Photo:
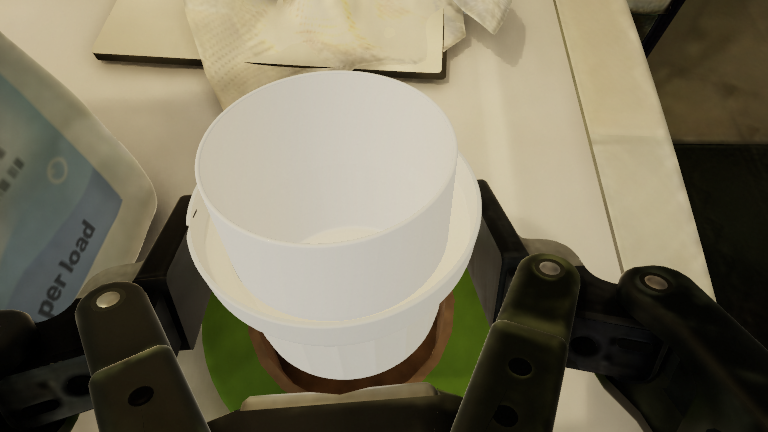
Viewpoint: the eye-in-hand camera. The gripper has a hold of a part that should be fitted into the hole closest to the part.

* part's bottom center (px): [349, 295]
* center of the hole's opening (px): [351, 300]
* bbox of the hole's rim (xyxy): [256, 217, 444, 400]
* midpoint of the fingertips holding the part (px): [338, 202]
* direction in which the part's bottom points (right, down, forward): [0.02, 0.65, 0.76]
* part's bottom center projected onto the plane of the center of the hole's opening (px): [350, 300]
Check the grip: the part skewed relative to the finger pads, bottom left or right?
right
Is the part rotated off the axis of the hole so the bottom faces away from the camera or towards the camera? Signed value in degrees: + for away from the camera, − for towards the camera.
-12
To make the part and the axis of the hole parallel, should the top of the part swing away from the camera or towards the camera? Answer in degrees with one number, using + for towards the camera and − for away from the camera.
12
